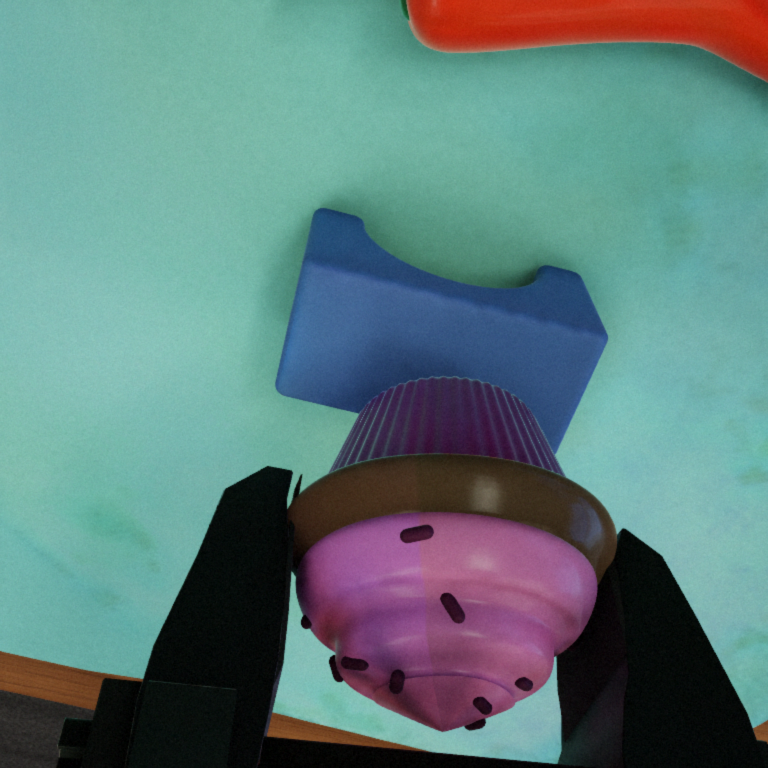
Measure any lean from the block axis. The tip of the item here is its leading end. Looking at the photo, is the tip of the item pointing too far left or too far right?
It's pointing too far right.

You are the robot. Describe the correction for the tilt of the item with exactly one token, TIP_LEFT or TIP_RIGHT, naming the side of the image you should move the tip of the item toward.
TIP_LEFT

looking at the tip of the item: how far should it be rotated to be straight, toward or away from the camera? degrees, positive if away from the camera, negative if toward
+20°
